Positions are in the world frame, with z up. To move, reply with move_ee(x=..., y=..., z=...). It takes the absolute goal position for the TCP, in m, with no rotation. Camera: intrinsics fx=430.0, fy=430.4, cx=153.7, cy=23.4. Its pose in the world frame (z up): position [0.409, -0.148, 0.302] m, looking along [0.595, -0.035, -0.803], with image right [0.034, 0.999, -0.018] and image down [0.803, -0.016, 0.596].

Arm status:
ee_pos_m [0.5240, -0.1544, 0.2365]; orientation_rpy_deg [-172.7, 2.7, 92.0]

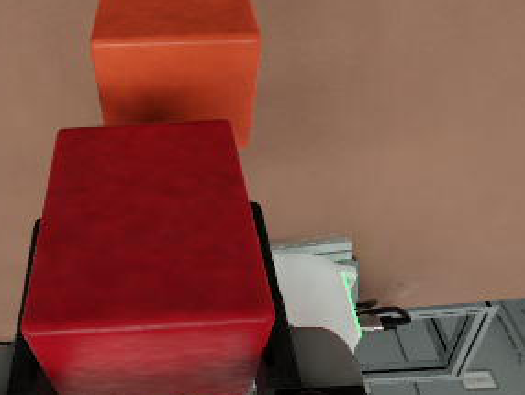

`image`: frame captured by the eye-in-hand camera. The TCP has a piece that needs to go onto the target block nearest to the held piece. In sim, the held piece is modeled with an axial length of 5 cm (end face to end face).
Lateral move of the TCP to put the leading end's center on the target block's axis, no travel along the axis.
move_ee(x=0.5093, y=-0.1451, z=0.2365)
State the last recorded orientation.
[-172.7, 2.7, 92.0]
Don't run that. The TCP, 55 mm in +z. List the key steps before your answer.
Now at [0.5240, -0.1544, 0.2365]
Move by [0.0000, 0.0000, 0.0550]
x: 0.5240 + 0.0000 = 0.5240
y: -0.1544 + 0.0000 = -0.1544
z: 0.2365 + 0.0550 = 0.2915
Answer: move_ee(x=0.5240, y=-0.1544, z=0.2915)
